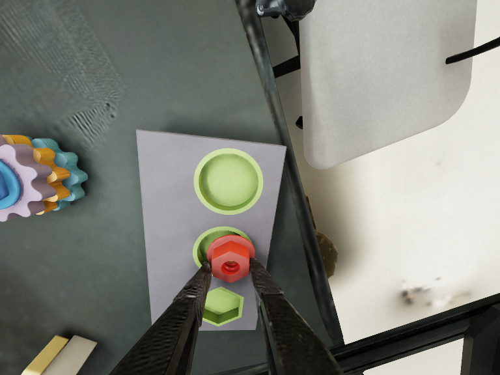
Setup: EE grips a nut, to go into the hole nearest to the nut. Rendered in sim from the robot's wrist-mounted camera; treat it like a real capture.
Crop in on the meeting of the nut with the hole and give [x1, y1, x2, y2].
[180, 210, 300, 330]
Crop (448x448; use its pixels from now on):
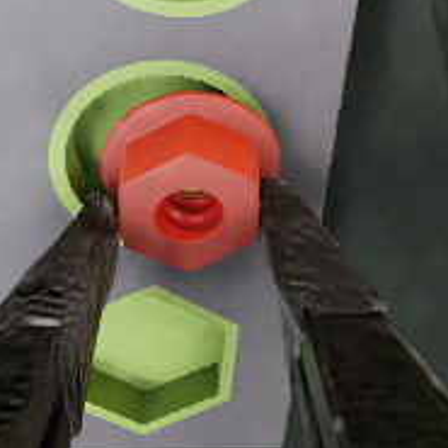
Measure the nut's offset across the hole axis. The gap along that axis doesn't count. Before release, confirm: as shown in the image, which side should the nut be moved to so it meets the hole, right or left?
Left
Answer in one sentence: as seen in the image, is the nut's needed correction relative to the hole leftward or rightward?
Its needed correction is leftward.
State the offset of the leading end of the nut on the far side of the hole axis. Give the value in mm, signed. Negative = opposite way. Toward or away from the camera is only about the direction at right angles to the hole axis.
-1.7
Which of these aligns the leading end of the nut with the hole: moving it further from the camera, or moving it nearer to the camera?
Further
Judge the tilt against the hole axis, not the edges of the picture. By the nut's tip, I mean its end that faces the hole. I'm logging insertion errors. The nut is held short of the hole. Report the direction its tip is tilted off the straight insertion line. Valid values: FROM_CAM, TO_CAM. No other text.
TO_CAM
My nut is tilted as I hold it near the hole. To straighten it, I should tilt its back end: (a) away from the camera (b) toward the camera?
b
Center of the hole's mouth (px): [163, 160]
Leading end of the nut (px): [192, 161]
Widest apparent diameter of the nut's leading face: 179 px
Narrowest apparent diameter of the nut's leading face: 139 px
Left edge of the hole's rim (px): [64, 157]
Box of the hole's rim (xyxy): [64, 74, 259, 238]
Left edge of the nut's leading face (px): [101, 158]
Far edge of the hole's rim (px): [158, 238]
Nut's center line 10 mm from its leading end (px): [190, 203]
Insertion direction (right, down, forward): [-0.08, -0.29, 0.95]
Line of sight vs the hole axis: 39 deg
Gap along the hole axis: 2.2 mm
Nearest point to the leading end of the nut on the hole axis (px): [163, 168]
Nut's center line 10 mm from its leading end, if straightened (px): [190, 199]
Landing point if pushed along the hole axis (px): [192, 154]
